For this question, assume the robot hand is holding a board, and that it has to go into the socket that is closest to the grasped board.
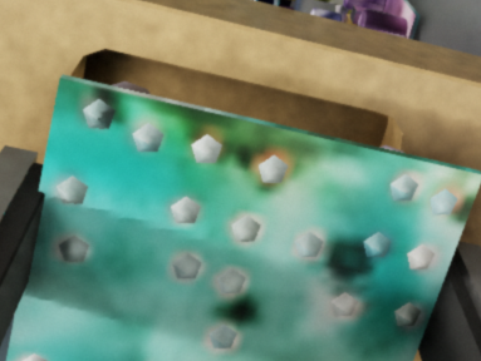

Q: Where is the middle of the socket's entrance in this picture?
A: (220, 192)

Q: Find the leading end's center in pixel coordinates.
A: (233, 219)

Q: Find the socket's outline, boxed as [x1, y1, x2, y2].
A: [40, 42, 411, 318]

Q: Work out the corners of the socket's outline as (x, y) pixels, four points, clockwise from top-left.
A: (76, 42), (411, 119), (341, 318), (40, 261)

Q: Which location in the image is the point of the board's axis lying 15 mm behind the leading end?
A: (236, 272)

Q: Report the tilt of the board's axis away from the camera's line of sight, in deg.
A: 27 degrees

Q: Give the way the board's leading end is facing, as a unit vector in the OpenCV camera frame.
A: [-0.09, -0.30, 0.95]

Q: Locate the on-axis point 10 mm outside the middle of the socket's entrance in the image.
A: (218, 225)

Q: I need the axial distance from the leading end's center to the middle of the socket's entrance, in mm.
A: 7 mm

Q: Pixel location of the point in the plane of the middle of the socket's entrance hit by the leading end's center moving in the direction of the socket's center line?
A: (234, 195)

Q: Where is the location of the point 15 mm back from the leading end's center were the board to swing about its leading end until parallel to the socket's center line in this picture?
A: (231, 279)

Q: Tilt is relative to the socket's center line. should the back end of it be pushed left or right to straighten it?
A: left

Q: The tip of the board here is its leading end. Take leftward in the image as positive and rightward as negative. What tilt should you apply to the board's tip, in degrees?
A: -2°

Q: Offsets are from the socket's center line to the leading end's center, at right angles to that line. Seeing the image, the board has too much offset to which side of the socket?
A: The right

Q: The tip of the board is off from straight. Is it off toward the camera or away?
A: away

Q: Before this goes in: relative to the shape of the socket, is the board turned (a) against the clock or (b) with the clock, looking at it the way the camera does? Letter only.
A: b

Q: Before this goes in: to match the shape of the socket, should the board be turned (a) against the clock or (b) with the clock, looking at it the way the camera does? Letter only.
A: a

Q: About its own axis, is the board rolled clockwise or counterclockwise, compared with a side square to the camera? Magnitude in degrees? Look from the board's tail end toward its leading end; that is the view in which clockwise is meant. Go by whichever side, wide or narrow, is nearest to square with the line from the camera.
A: clockwise, 17 degrees

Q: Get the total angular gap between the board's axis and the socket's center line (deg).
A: 5 degrees
